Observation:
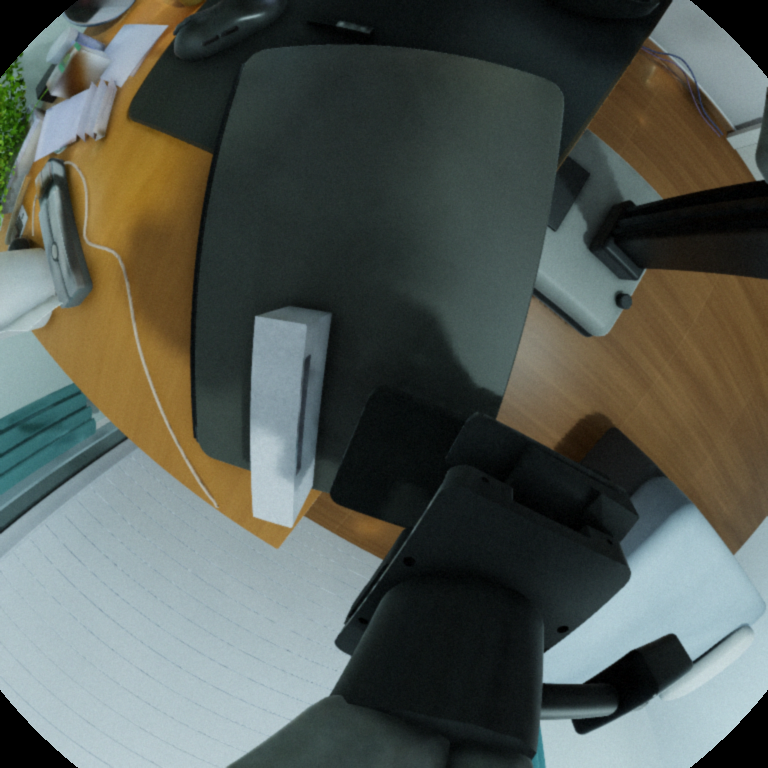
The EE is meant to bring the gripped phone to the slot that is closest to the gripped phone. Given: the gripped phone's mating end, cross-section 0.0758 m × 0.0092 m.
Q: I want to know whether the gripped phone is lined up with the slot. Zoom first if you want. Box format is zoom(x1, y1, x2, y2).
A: zoom(200, 270, 500, 570)
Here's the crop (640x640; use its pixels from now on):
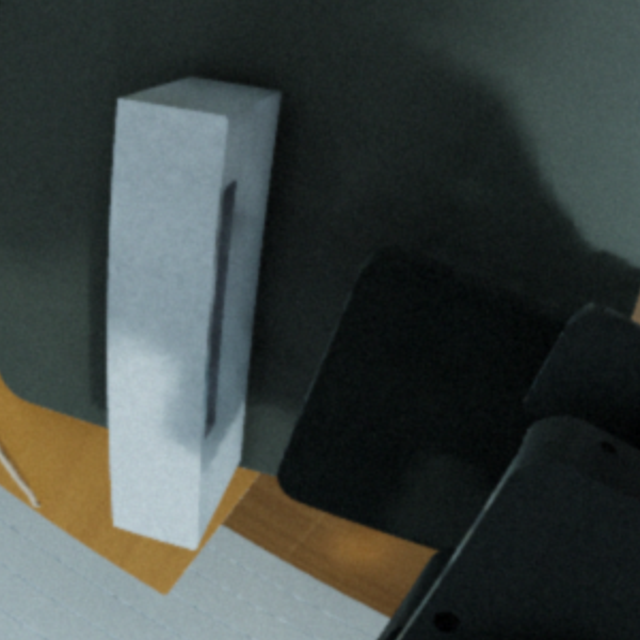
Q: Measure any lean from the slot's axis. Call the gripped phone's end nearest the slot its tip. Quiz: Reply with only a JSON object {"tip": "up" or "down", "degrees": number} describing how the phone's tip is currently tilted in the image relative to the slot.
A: {"tip": "up", "degrees": 10}
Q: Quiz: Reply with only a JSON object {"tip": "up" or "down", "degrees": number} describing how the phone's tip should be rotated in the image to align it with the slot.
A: {"tip": "down", "degrees": 10}
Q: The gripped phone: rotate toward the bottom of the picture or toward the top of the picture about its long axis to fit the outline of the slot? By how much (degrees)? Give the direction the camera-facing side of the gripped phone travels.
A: 0 degrees
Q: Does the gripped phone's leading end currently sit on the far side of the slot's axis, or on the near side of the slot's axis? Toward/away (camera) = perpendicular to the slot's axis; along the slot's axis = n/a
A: Near side
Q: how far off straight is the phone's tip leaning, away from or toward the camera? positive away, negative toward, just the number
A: -8°
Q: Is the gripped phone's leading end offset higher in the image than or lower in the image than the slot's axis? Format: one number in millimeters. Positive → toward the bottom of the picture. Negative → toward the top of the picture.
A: 8
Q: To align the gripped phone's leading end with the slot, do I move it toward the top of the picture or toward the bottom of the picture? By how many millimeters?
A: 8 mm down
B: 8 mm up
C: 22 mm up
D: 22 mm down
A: B
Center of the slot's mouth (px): [217, 318]
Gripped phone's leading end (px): [316, 373]
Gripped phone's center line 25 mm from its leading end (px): [410, 410]
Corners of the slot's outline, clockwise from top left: [224, 187], [237, 178], [215, 423], [204, 441]
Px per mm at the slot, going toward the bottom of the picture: 3.7
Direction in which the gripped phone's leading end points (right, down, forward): [-0.92, -0.38, -0.07]
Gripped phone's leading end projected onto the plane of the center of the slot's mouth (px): [196, 345]
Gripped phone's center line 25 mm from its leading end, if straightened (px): [416, 394]
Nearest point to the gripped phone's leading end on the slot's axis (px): [328, 343]
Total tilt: 12 degrees
